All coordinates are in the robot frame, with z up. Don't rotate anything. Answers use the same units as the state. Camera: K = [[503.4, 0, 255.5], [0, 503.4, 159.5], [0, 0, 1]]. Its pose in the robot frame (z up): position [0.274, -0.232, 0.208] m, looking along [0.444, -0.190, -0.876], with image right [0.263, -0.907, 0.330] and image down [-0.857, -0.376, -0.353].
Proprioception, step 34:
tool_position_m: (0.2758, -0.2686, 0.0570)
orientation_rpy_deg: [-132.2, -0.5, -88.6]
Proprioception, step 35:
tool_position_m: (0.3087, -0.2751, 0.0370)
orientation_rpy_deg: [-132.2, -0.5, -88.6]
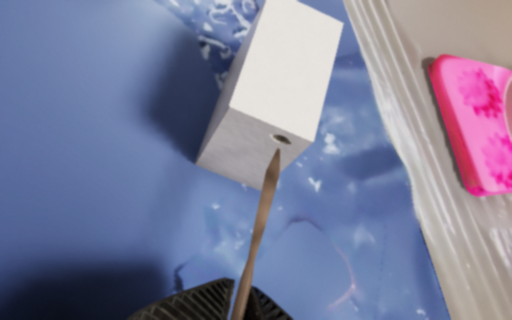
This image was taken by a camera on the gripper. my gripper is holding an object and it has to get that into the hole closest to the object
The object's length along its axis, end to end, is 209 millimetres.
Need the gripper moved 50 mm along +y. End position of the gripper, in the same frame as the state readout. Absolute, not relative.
(0.3087, -0.2251, 0.0370)

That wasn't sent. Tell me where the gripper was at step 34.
(0.2758, -0.2686, 0.0570)

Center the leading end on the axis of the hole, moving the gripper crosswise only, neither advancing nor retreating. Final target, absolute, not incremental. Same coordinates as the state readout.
(0.3087, -0.2741, 0.0396)

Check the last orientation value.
[-132.2, -0.5, -88.6]
